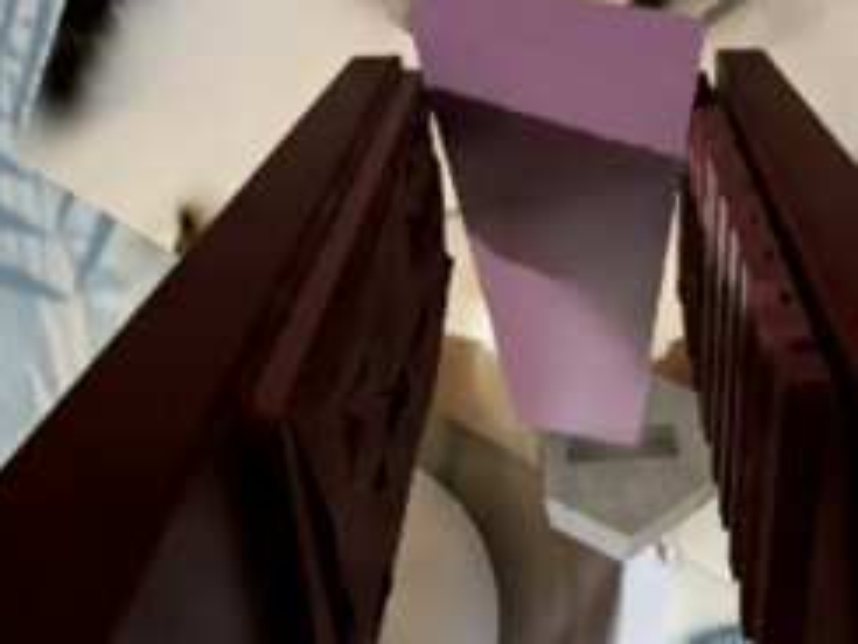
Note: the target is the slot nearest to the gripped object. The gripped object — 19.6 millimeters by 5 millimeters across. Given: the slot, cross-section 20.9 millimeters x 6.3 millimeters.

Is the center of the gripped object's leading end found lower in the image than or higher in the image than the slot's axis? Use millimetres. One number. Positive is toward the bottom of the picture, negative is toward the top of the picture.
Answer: +2.4

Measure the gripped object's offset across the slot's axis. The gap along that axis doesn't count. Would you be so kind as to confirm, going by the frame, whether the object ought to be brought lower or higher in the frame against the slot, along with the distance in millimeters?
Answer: Higher, 2.4 mm

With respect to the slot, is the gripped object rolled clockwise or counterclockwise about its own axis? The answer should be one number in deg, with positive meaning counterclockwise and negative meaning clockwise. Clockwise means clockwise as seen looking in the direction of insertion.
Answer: -15

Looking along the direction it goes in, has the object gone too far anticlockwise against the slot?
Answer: No

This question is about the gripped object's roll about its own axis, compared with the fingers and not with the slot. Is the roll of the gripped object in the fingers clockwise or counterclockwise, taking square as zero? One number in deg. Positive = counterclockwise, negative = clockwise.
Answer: -13

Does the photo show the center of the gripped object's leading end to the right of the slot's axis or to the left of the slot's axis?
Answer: left

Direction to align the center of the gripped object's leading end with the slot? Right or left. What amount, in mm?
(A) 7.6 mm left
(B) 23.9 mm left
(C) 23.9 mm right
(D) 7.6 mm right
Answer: D
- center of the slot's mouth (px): (623, 443)
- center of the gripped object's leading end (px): (579, 419)
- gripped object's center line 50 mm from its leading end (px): (573, 305)
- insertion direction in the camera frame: [-0.03, 0.44, 0.90]
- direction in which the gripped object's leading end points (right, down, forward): [-0.04, 0.45, 0.89]
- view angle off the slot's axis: 13 deg

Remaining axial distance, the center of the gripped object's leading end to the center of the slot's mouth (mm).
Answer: Hard to tell from nearly end-on: probably 20 to 40 mm. A side view would help.
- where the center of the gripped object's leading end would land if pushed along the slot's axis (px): (582, 455)
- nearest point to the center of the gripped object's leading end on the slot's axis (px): (626, 405)
